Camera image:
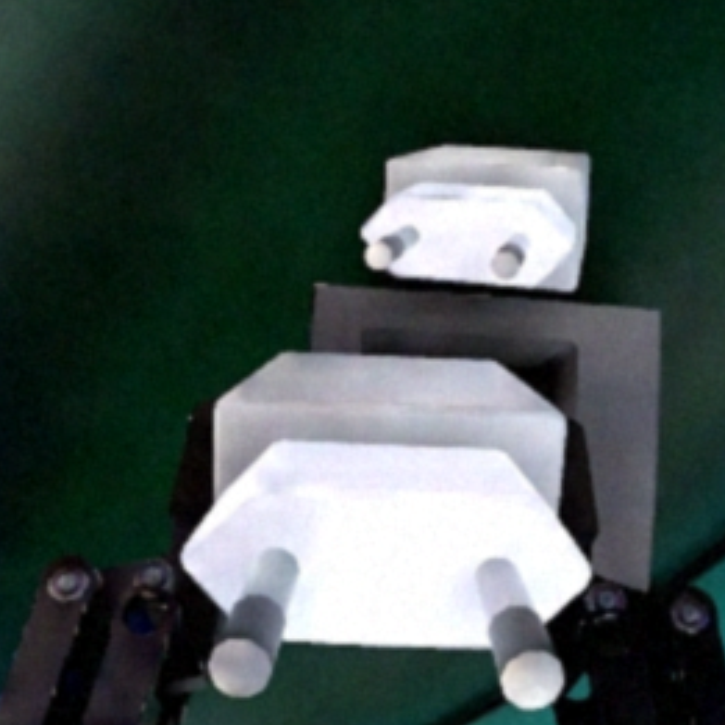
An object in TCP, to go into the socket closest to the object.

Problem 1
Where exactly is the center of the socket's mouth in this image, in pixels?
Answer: [468, 404]
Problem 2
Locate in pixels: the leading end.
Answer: [386, 423]
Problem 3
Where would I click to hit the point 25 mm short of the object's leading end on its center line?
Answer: [386, 458]
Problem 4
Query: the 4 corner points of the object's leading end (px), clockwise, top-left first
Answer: [278, 351], [499, 360], [490, 492], [275, 483]
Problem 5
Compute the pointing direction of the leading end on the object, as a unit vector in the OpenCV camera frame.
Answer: [0.04, -0.10, 0.99]
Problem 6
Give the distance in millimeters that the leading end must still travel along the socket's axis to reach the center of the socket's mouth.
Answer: Hard to tell from nearly end-on: about 2 to 16 mm. A look from the side would help.
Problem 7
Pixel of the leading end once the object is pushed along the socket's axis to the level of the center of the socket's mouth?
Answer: [385, 425]
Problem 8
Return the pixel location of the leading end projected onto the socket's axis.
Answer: [472, 401]
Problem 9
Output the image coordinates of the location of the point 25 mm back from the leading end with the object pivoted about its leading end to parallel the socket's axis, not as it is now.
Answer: [387, 412]
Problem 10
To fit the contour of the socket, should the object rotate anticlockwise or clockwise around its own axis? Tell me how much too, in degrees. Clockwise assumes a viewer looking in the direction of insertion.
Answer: clockwise, 1°
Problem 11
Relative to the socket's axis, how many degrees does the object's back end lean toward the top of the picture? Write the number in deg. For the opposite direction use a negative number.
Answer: -14
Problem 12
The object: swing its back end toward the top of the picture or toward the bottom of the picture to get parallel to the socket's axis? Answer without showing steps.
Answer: up
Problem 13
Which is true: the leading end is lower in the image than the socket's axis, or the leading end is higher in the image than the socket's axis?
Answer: lower
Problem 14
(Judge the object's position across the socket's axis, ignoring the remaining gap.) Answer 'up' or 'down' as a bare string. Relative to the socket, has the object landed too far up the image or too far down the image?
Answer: down
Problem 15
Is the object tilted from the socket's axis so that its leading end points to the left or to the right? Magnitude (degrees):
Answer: 0°
